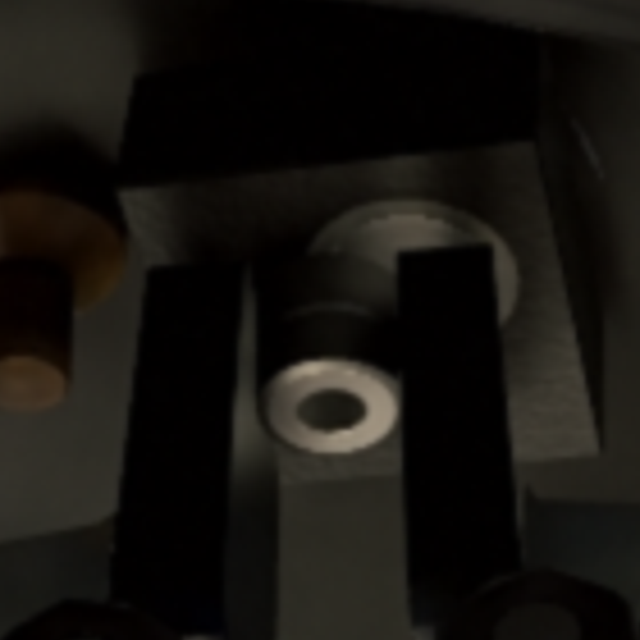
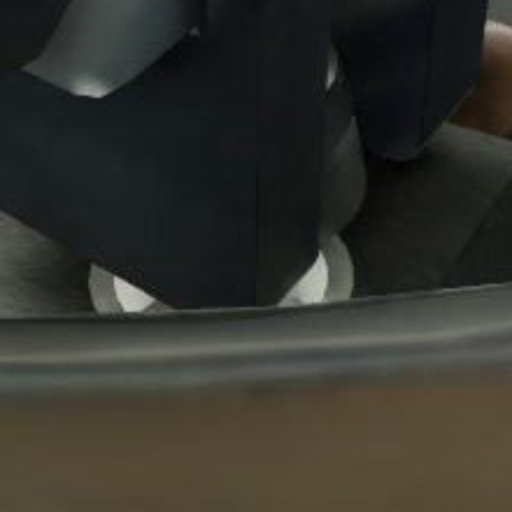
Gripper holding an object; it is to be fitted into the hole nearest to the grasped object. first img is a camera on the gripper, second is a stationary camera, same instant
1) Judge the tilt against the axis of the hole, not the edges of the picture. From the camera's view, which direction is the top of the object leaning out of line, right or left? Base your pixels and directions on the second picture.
Left

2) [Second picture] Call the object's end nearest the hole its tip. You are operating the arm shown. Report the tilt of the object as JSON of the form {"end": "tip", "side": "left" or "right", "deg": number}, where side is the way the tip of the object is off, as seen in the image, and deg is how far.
{"end": "tip", "side": "right", "deg": 6}

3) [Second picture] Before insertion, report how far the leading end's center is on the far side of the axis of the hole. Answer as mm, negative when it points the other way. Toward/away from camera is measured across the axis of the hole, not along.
4
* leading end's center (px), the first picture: (331, 302)
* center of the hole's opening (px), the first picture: (410, 281)
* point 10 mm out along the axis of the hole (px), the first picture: (402, 379)
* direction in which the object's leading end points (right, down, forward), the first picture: [0.00, -0.76, 0.65]
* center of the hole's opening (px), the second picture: (219, 275)
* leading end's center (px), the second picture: (274, 196)
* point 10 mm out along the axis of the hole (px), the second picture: (209, 147)
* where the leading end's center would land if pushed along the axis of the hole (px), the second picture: (276, 225)
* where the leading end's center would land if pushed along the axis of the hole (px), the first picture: (333, 280)

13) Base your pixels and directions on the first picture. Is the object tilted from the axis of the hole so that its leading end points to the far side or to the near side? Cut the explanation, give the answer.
near side

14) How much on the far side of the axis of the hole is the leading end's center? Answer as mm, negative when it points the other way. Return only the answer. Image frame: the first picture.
1
